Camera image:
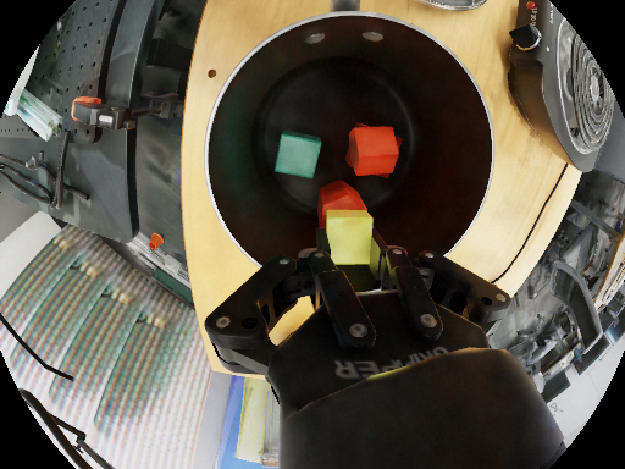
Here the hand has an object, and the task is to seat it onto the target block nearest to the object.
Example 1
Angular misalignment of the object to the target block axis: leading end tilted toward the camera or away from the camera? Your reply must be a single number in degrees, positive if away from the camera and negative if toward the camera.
16
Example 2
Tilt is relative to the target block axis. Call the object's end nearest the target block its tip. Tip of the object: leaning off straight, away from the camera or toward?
Away
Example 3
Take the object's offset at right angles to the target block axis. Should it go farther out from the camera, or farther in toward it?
Farther in toward the camera, 2.7 mm.
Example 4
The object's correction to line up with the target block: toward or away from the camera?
Toward
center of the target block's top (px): [343, 219]
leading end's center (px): [346, 230]
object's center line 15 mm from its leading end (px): [347, 236]
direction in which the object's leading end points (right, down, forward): [0.06, -0.29, 0.96]
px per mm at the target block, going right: 1.2
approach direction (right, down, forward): [-0.03, -0.53, 0.85]
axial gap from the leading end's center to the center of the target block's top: 13.1 mm
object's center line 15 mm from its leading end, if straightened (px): [349, 241]
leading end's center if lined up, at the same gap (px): [345, 227]
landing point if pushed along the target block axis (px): [343, 222]
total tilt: 16 degrees
